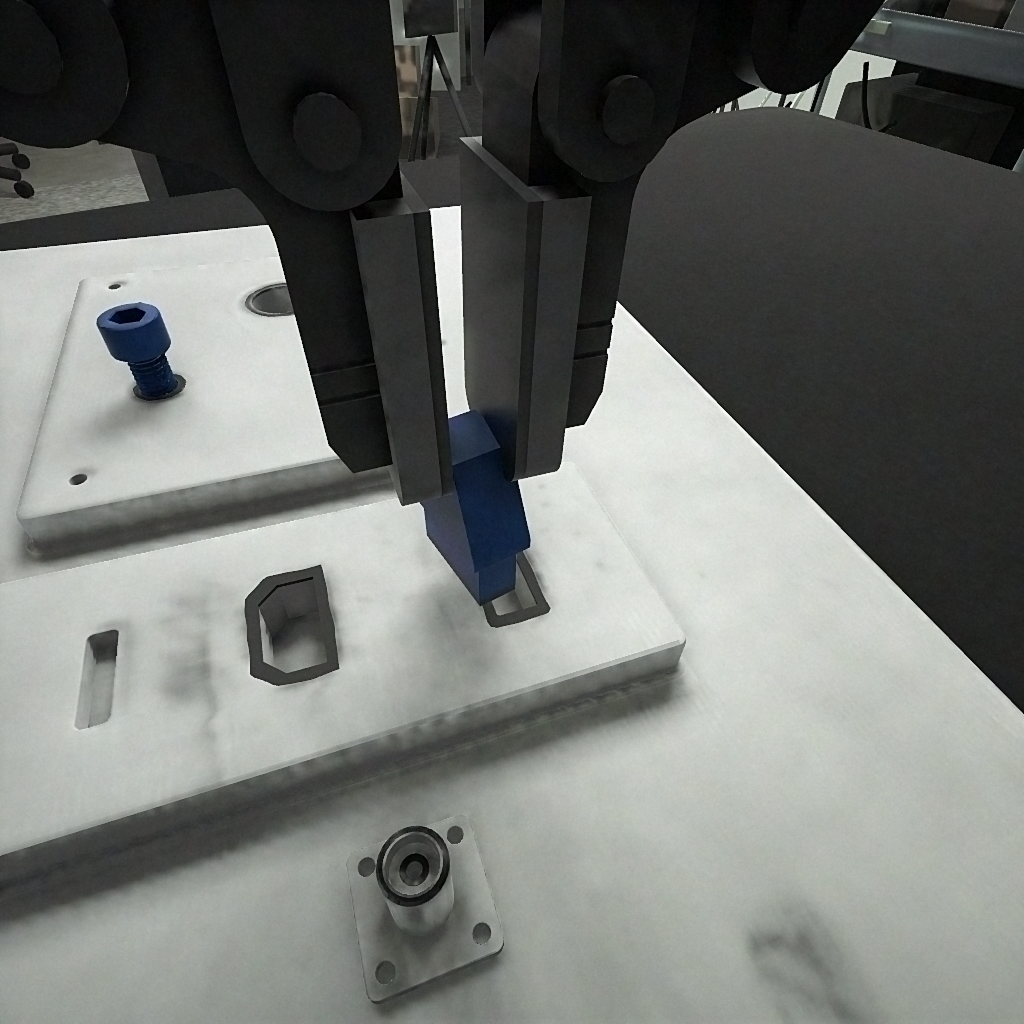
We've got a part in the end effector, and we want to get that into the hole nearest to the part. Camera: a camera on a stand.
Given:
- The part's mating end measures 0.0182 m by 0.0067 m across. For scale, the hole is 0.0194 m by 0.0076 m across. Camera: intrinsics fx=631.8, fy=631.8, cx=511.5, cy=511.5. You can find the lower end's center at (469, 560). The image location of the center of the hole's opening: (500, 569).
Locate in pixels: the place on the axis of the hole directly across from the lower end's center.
(500, 540)
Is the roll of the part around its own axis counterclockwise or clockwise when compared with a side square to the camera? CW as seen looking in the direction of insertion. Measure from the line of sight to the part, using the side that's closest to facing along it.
counterclockwise
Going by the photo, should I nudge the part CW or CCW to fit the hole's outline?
Nudge it 13.1° CW.
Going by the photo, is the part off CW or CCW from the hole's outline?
It's off 13.1° CCW.
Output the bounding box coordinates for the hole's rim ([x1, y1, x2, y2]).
[464, 527, 539, 616]
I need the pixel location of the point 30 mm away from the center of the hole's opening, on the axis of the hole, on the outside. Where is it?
(502, 438)
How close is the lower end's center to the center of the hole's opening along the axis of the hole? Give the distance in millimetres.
7.7 mm
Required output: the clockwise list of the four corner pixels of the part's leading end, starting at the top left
(426, 535), (460, 520), (515, 588), (480, 606)
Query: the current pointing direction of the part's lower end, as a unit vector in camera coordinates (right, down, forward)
[-0.02, 0.72, 0.69]
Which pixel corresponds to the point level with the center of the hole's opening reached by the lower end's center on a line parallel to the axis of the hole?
(470, 589)
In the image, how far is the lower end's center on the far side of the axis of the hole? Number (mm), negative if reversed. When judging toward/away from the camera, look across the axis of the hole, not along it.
-4.5
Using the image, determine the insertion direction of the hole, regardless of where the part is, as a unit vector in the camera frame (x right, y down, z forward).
[-0.03, 0.71, 0.71]
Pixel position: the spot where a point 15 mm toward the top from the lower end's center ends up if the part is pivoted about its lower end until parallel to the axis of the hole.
(467, 495)
